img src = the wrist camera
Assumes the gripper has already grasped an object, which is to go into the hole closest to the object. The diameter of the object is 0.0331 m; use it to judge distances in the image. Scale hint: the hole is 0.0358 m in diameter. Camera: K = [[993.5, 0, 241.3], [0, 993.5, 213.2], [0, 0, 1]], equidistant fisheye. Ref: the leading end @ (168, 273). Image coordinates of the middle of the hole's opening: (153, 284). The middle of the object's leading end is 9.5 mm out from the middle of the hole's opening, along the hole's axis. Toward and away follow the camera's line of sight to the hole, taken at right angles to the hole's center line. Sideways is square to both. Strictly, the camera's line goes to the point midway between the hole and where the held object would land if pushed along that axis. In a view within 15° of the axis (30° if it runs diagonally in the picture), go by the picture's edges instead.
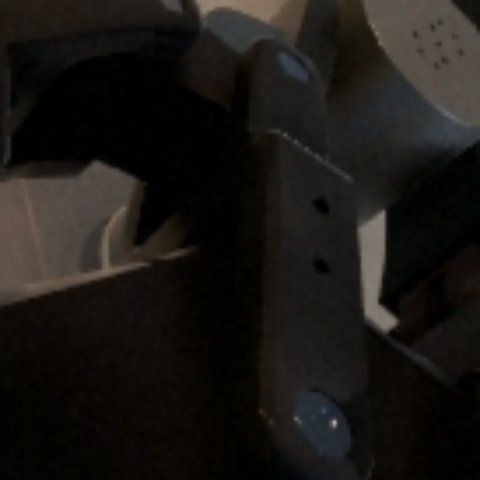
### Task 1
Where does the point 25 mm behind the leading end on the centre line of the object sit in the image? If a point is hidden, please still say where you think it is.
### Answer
(238, 214)
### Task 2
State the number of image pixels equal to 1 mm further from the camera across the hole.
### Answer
3.4
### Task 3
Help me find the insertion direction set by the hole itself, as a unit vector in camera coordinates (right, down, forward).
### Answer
[-0.58, 0.49, 0.66]
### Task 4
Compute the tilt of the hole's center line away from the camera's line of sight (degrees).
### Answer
42
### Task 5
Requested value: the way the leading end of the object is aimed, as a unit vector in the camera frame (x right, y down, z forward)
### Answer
[-0.58, 0.49, 0.65]
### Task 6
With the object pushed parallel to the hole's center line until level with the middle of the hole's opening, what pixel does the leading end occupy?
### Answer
(145, 292)
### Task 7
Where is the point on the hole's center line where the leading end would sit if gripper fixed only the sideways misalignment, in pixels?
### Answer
(176, 264)
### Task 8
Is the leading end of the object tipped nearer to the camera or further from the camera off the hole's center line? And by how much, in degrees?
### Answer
1° nearer
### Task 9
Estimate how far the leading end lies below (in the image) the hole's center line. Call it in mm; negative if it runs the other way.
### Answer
0.3
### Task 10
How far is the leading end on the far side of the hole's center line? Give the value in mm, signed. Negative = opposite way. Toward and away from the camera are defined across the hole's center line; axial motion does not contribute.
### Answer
-3.2
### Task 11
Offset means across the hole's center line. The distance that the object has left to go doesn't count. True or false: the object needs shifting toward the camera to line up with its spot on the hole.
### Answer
False
